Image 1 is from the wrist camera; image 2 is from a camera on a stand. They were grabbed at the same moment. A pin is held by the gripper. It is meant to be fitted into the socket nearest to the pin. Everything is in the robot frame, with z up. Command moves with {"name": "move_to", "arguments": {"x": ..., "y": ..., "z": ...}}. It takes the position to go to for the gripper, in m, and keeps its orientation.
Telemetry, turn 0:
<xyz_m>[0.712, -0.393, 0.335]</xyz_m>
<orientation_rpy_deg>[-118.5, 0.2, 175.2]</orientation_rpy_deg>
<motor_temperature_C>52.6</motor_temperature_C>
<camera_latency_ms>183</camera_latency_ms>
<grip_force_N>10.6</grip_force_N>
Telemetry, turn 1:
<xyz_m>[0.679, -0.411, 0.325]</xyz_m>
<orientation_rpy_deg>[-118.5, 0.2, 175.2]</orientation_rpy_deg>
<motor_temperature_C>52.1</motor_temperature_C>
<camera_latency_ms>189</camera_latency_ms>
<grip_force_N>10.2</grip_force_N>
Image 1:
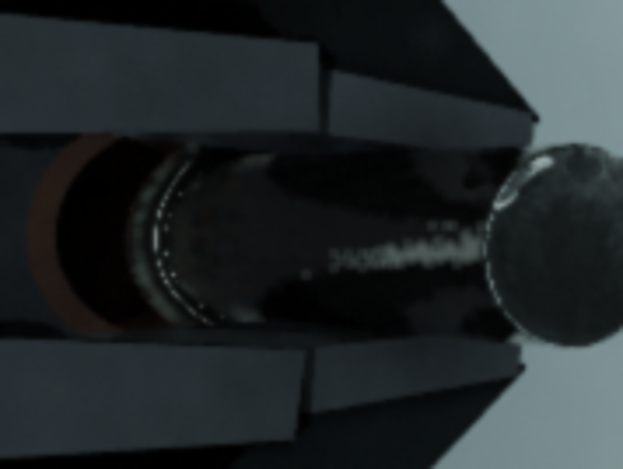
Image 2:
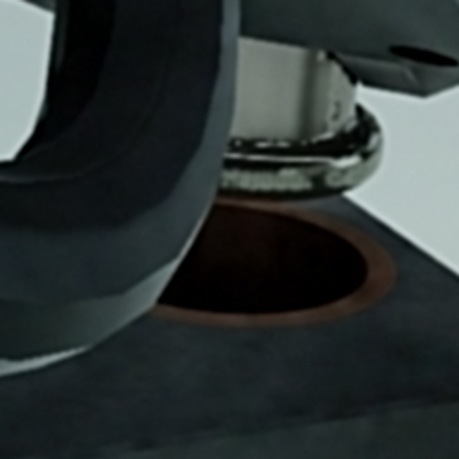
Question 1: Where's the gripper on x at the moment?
0.679
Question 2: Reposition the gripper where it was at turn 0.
{"name": "move_to", "arguments": {"x": 0.712, "y": -0.393, "z": 0.335}}
